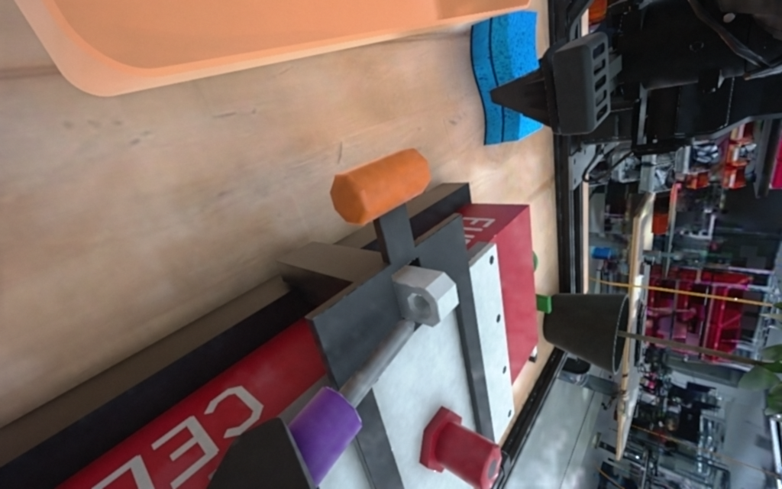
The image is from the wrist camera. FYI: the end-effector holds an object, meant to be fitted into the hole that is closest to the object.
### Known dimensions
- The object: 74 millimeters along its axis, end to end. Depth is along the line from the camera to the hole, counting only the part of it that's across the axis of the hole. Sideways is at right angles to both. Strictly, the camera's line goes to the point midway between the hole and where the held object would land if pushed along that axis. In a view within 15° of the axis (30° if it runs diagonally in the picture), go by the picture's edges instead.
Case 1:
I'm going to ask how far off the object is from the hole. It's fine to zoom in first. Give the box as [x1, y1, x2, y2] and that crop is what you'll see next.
[340, 250, 480, 390]
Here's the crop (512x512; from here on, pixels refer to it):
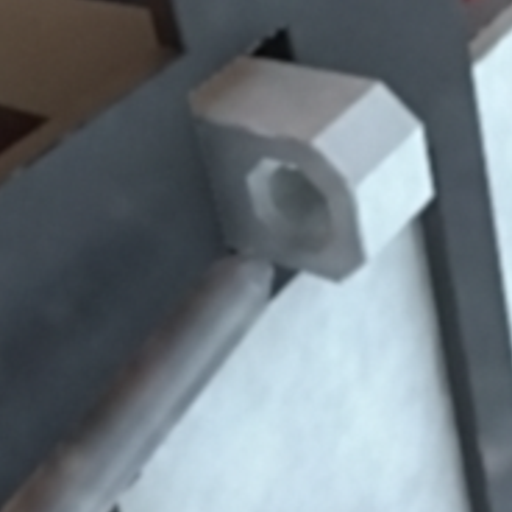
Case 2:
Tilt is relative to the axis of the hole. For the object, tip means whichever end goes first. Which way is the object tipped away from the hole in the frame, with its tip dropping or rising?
rising
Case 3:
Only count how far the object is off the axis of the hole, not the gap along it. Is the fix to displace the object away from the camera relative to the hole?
Yes
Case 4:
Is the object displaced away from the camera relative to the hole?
No
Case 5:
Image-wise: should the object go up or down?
Up
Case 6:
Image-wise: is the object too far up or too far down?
Too far down
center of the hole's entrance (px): (291, 206)
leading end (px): (260, 260)
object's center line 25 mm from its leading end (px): (87, 472)
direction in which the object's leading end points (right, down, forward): [0.58, -0.51, 0.64]
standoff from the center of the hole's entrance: 7.1 mm
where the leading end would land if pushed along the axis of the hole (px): (306, 217)
